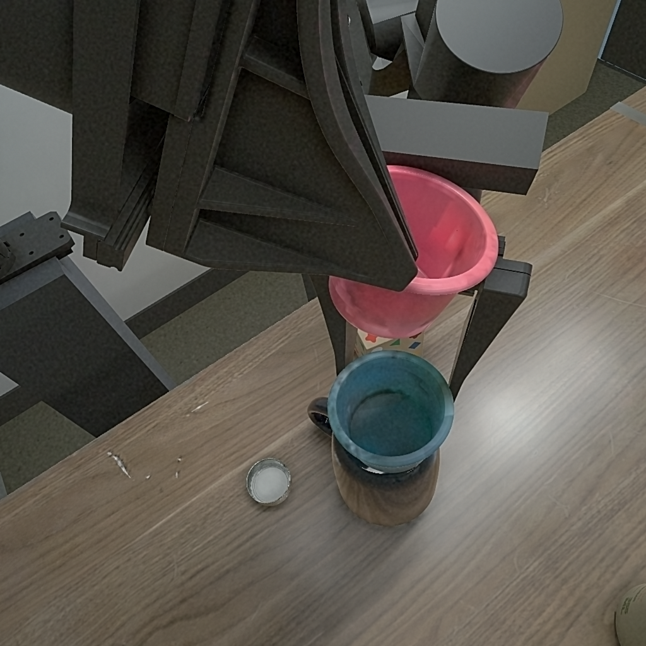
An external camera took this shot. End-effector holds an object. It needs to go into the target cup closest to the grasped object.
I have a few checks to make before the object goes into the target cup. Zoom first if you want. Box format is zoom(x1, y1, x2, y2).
zoom(200, 150, 570, 520)
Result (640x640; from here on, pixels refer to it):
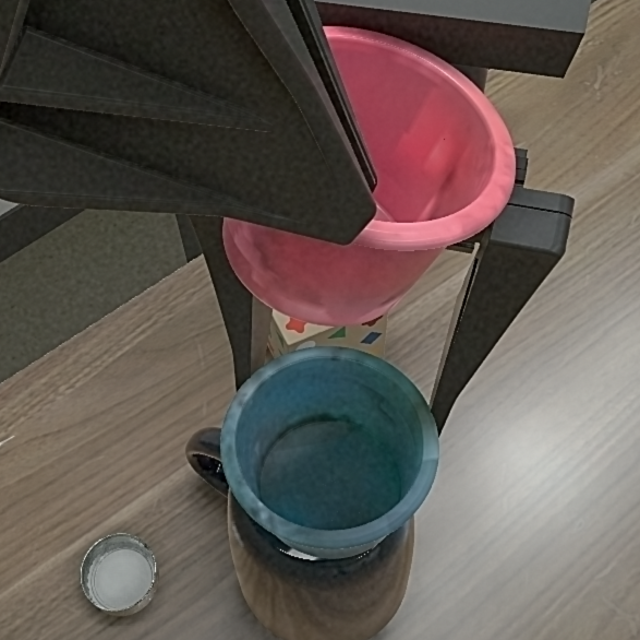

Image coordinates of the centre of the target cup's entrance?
(327, 438)

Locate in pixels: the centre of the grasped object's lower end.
(317, 247)

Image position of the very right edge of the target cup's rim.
(423, 438)

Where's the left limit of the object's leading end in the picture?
(222, 232)

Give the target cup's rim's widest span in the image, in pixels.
187 px

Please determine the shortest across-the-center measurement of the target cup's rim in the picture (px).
172 px

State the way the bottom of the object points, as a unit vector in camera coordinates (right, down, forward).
[-0.17, 0.58, 0.80]

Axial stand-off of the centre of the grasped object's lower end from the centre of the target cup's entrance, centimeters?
9.2 cm

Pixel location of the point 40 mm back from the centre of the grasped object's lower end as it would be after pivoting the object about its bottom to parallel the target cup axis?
(314, 148)

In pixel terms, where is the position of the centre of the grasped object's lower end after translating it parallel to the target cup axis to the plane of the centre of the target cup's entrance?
(322, 395)

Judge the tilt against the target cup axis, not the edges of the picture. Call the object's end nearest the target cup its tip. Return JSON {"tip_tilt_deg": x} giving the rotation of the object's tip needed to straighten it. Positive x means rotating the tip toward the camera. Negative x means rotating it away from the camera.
{"tip_tilt_deg": -4}

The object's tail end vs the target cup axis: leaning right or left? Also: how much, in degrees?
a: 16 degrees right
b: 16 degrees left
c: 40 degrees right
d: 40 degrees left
a

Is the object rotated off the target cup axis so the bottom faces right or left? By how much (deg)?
Left, 16 degrees

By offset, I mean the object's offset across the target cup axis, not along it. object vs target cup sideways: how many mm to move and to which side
2 mm, right

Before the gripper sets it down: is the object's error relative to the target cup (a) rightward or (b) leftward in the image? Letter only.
b

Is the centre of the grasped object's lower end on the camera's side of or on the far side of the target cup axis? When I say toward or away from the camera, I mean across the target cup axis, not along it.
Far side

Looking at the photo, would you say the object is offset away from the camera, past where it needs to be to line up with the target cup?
Yes
